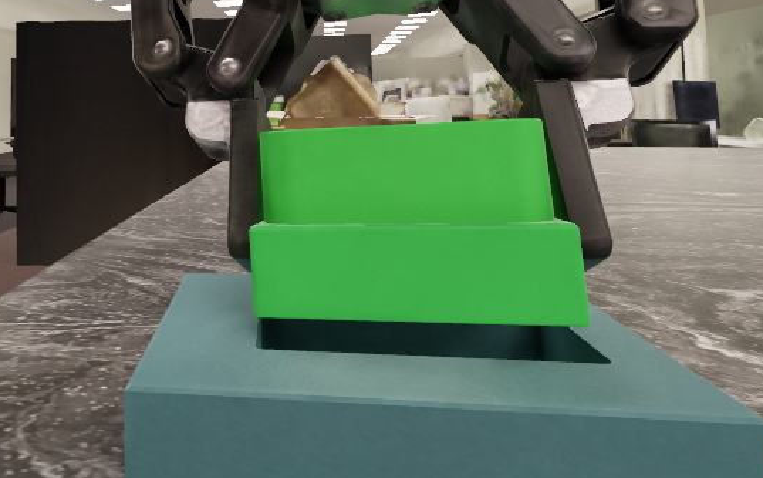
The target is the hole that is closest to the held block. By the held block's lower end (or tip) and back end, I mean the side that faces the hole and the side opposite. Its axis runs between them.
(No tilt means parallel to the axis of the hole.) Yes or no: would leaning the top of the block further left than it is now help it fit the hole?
no

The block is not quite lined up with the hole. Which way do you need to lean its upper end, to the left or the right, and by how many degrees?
To the right, 3.1°

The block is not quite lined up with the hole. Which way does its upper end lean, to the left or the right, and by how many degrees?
To the left, 3.1°

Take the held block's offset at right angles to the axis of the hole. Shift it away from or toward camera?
Away

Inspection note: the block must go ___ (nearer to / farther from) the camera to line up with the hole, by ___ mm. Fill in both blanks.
Farther from, 2 mm

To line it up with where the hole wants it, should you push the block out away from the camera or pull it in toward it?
Push out

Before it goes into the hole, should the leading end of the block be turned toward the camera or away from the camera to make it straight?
away
